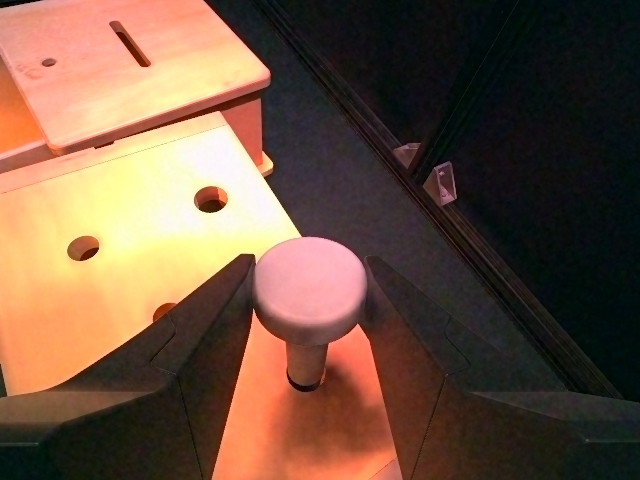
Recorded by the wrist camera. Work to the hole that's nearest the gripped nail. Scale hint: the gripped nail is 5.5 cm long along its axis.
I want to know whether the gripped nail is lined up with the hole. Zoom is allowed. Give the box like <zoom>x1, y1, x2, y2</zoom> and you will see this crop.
<zoom>250, 270, 380, 400</zoom>
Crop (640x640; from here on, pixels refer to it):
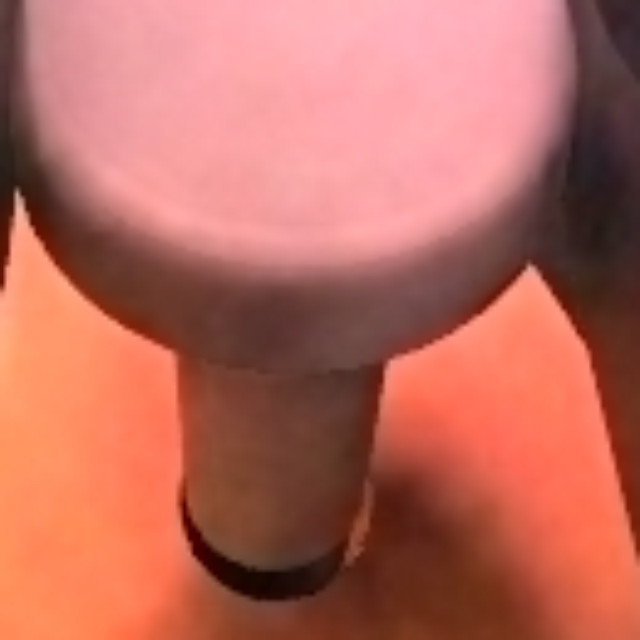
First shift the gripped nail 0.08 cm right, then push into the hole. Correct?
Not yet. Tilt the gripped nail's top 4.2° right and 17.3° toward the bottom of the picture, pivoting on its leading end. Then make that move, and guide it straight in.
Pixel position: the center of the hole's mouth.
[276, 496]
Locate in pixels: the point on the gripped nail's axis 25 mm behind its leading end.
[283, 309]
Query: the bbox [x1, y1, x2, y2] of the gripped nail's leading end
[185, 401, 364, 572]
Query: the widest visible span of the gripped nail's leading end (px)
180 px
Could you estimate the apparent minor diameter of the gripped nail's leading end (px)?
171 px
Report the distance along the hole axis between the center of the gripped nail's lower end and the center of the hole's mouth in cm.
Can't tell exactly from nearly end-on: about 0.00 to 1.30 cm. A look from the side would help.
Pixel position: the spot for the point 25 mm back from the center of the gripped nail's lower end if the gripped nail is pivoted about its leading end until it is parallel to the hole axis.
[310, 419]
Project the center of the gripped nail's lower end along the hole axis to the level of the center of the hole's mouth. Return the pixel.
[266, 498]
